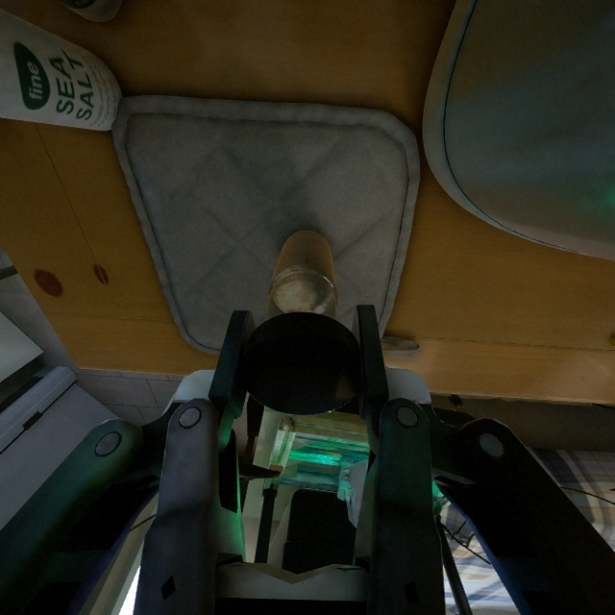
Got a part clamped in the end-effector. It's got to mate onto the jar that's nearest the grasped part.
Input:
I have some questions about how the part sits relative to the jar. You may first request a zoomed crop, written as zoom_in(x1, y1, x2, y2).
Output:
zoom_in(200, 250, 430, 480)
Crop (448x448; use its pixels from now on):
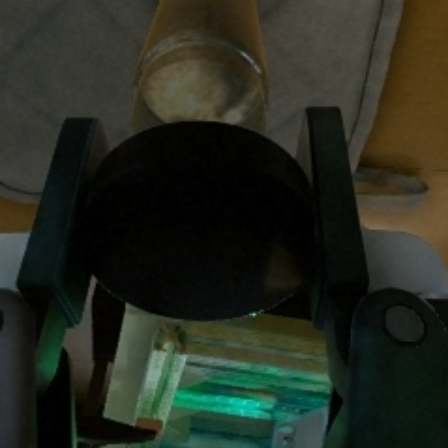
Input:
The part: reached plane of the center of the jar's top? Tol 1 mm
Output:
no
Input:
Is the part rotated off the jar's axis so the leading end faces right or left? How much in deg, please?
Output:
left, 1 deg
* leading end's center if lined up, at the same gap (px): (189, 216)
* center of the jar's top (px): (198, 121)
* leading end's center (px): (200, 209)
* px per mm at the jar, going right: 3.8
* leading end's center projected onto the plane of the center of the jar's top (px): (207, 114)
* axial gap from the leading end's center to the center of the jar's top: 35.2 mm
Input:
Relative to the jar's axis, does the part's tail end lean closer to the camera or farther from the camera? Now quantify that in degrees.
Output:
farther, 3 deg
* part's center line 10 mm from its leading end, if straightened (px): (197, 247)
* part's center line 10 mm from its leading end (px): (198, 249)
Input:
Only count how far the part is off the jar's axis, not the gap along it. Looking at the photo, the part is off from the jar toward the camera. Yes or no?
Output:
Yes
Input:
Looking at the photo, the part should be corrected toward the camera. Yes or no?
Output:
No
